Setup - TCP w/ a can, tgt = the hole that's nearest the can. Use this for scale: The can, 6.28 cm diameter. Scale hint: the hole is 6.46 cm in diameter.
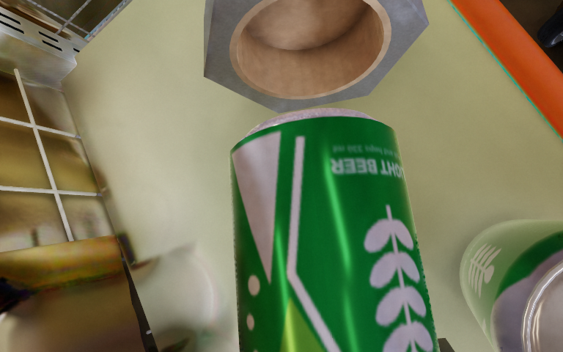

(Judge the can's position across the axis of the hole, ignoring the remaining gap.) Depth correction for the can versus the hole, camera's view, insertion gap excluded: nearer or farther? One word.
farther
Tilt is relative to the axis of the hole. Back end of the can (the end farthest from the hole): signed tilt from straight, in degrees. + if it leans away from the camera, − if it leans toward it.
6.3°
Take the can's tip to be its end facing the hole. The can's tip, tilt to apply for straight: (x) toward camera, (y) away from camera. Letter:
y
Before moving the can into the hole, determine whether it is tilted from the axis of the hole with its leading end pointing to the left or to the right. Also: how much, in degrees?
0.0 deg
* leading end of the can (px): (309, 136)
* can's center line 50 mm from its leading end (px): (326, 270)
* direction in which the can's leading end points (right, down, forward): [-0.10, -0.96, 0.27]
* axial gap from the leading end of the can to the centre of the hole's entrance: 44.2 mm
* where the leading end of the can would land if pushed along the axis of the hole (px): (298, 46)
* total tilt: 6.3 deg
